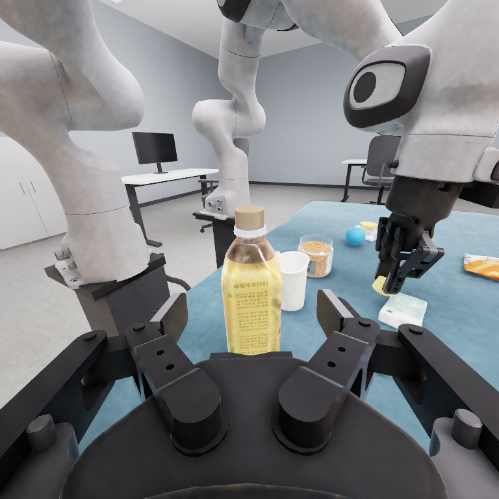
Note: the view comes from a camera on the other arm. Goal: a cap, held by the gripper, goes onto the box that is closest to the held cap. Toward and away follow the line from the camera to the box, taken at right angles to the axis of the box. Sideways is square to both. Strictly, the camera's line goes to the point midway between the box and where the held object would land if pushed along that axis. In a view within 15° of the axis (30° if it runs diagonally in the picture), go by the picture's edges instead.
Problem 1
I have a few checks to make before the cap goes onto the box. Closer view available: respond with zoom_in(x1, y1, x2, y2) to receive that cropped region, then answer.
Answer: zoom_in(300, 240, 450, 390)
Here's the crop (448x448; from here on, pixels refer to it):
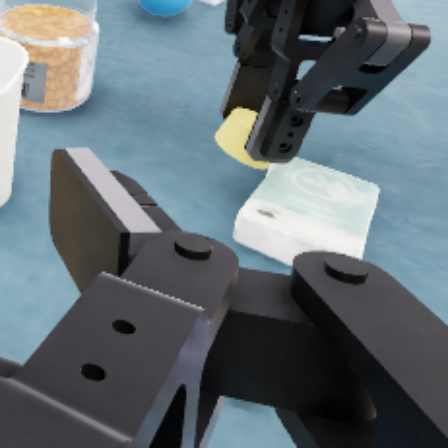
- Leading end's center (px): [241, 150]
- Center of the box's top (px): [312, 197]
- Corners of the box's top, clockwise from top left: [277, 149], [382, 184], [358, 258], [240, 211]
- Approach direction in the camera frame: [0.03, 0.91, 0.42]
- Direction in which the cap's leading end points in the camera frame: [-0.31, 0.84, 0.44]
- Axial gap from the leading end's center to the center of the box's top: 7.7 mm
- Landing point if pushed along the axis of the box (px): [238, 162]
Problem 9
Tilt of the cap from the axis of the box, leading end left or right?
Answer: Left
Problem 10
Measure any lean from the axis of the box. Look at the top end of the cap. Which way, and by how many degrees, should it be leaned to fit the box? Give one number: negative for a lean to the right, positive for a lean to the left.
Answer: +18°
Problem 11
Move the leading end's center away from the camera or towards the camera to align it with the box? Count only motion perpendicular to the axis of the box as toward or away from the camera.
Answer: Towards
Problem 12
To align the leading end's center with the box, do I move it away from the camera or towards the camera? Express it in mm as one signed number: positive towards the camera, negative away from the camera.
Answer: 11.9
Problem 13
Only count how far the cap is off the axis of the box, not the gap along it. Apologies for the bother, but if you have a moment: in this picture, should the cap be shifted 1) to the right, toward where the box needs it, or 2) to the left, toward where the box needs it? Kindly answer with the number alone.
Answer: 1
